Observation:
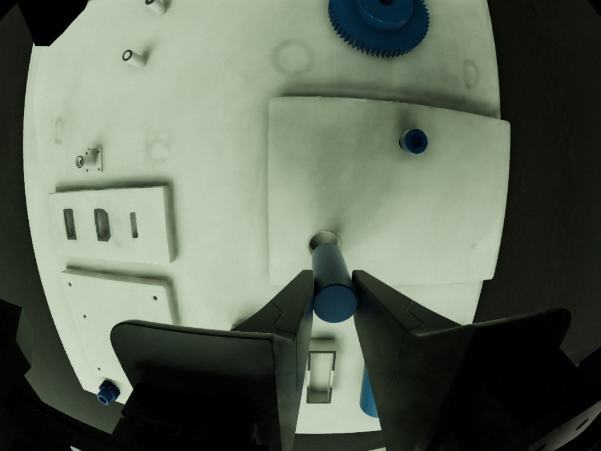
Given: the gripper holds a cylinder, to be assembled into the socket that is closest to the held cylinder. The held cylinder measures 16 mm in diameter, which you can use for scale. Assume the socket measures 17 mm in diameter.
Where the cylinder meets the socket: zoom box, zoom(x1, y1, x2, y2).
zoom(270, 210, 380, 320)
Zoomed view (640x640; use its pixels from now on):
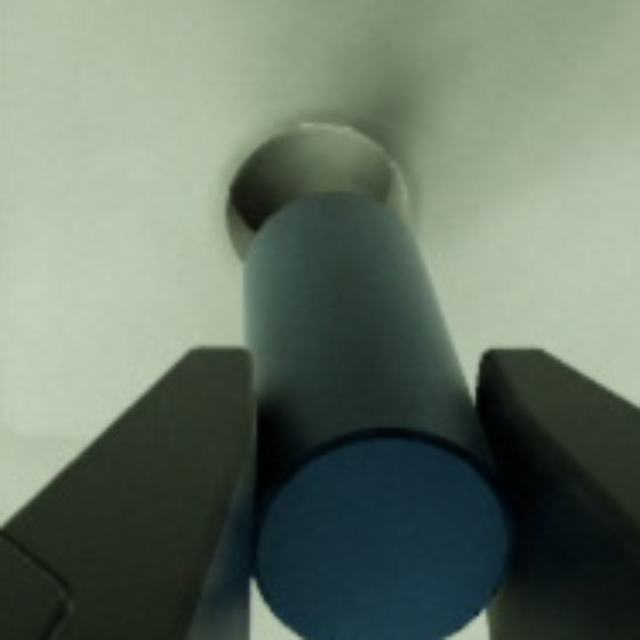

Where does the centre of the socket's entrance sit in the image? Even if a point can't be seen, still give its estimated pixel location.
(317, 212)

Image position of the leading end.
(333, 276)

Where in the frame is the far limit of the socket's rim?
(334, 295)

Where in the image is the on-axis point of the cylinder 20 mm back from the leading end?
(349, 364)

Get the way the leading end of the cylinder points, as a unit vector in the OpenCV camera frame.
[0.03, -0.22, 0.97]

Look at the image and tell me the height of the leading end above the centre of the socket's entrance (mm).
13.3

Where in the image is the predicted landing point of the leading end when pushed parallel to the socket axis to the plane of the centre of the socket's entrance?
(323, 229)

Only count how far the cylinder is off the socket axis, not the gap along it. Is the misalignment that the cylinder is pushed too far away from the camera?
Yes
